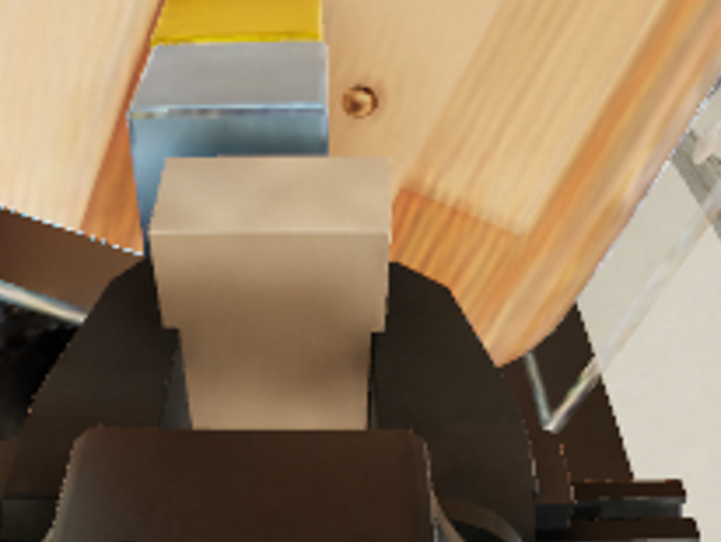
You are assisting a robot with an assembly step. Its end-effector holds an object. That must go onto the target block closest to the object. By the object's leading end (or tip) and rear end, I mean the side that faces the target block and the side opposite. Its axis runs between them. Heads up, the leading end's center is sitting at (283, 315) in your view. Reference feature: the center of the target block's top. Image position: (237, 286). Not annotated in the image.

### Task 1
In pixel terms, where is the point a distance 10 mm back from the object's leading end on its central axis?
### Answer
(281, 366)
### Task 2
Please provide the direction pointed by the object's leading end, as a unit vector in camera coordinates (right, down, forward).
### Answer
[0.03, -0.75, 0.66]
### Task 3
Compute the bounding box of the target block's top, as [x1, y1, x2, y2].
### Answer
[122, 104, 333, 433]
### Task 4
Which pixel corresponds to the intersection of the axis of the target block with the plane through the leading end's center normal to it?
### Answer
(234, 312)
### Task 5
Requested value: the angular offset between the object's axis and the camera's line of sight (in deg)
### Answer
46
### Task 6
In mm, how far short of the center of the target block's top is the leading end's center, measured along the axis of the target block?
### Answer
7.0 mm
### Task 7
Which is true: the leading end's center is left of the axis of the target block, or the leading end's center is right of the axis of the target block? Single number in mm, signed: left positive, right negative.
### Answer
-7.3
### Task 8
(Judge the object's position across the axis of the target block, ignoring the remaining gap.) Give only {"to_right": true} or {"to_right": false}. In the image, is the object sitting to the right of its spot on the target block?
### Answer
{"to_right": true}
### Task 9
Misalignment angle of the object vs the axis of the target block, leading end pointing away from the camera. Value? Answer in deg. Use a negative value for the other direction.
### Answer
-11
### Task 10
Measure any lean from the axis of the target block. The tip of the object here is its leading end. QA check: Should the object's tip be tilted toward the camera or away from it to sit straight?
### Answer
The tip should be tilted 11° away from the camera.
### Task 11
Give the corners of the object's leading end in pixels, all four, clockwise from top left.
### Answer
(165, 155), (391, 155), (372, 438), (203, 436)
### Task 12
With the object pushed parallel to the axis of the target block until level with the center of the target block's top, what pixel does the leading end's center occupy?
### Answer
(285, 289)
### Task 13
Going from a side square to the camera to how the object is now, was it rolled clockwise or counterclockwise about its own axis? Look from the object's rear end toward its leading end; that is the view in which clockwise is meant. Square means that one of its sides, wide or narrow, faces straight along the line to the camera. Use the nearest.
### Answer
Counterclockwise
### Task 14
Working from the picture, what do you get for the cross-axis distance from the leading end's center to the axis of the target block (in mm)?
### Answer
7.3
